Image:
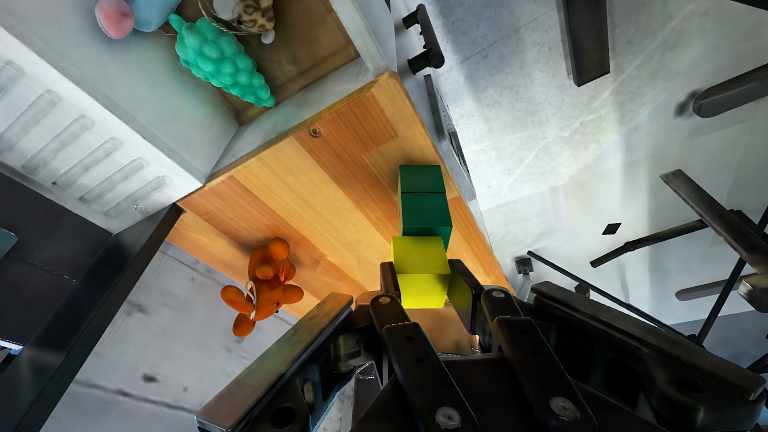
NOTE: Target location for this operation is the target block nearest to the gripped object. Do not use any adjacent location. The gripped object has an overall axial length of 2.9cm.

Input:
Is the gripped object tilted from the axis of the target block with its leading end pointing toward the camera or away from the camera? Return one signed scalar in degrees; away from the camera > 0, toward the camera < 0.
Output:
9
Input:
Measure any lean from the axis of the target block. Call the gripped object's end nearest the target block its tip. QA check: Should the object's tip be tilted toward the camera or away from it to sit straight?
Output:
The tip should be tilted 9° toward the camera.
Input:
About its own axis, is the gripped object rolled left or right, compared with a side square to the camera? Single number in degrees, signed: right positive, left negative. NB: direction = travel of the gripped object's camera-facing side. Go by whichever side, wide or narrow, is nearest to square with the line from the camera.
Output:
11
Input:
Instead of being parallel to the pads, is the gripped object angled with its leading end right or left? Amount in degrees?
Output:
right, 3°
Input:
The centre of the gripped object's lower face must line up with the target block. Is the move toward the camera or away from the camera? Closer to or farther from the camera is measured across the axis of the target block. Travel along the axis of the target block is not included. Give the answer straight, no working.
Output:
toward
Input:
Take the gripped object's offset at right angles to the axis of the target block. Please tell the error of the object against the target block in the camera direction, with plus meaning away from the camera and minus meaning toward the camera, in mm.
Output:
+4.3 mm
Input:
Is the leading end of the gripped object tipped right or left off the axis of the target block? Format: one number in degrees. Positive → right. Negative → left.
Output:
-3
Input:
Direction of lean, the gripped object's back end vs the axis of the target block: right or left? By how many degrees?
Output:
right, 3°
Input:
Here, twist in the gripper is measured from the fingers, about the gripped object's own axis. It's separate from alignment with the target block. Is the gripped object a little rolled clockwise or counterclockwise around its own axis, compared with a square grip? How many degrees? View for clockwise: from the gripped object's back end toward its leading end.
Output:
clockwise, 1°
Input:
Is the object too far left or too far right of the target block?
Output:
left
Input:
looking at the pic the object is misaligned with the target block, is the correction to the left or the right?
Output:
to the right
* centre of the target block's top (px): [425, 242]
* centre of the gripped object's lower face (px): [414, 253]
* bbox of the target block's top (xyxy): [400, 226, 453, 257]
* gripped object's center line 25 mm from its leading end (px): [419, 285]
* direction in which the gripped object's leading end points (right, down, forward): [-0.03, -0.60, 0.80]
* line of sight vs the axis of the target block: 51°
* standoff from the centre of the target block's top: 4.2 mm
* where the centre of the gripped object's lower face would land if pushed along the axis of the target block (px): [414, 248]
